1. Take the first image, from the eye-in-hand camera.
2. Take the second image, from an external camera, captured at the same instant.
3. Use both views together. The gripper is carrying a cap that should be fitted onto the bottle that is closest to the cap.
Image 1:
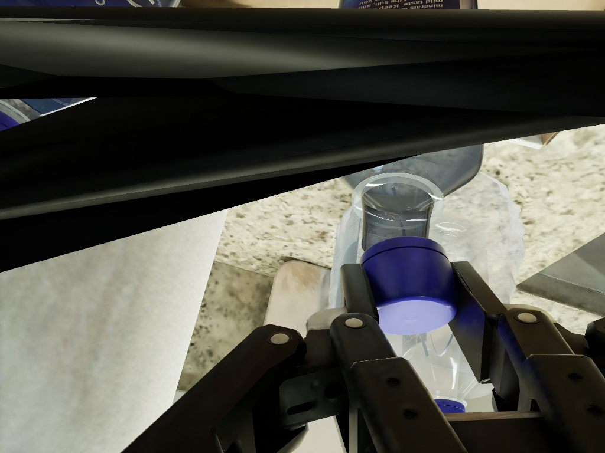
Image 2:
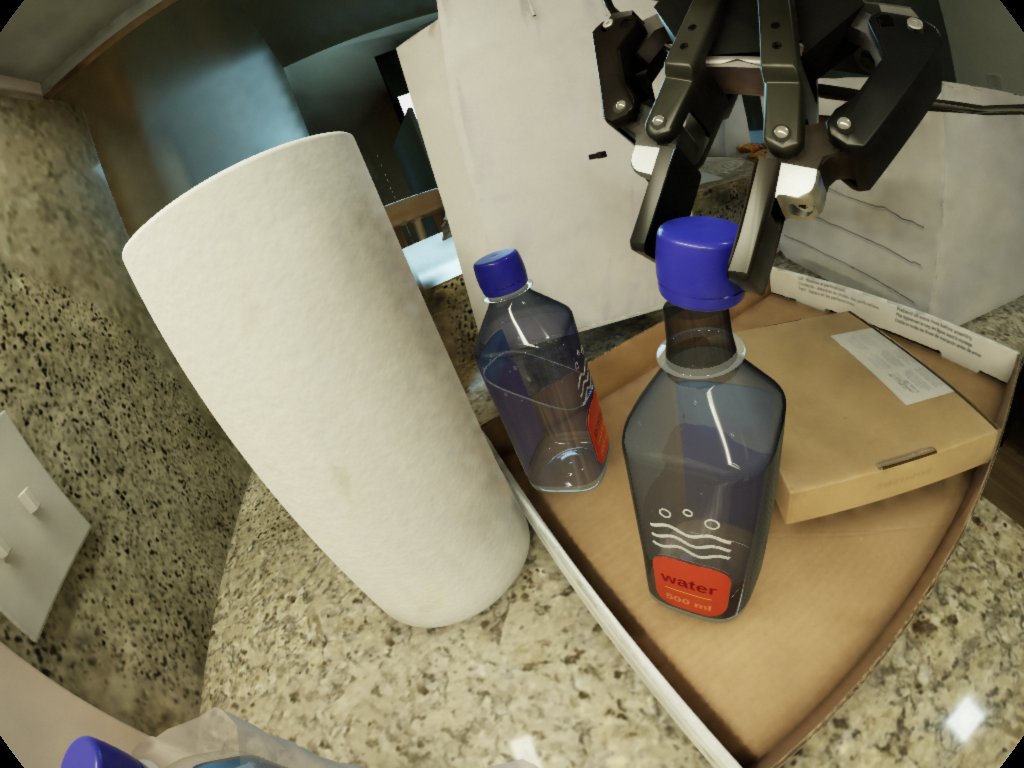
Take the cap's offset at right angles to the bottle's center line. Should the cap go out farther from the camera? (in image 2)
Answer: Yes

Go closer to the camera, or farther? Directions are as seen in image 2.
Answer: Farther.

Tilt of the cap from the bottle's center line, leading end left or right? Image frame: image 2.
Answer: left

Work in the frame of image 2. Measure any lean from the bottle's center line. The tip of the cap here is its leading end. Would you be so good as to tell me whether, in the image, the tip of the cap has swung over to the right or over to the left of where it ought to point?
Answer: It has swung 9° over to the left.

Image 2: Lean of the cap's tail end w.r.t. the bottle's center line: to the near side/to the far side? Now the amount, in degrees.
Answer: near side, 3°

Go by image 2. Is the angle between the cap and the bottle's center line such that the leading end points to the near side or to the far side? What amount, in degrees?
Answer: far side, 3°

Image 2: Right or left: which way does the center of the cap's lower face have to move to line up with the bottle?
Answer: left

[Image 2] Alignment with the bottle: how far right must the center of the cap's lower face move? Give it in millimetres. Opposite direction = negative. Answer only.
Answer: -2.8
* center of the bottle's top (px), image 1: [394, 246]
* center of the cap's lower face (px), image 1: [402, 259]
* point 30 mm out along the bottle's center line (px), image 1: [388, 328]
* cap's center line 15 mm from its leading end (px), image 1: [407, 299]
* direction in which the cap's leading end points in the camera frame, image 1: [0.00, -0.81, 0.58]
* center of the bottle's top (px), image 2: [695, 304]
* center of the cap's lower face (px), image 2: [701, 290]
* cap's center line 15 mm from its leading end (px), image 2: [702, 248]
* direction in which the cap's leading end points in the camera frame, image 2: [0.19, 0.78, 0.60]
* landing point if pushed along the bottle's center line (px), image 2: [703, 304]
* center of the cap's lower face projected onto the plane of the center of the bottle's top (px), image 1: [402, 246]
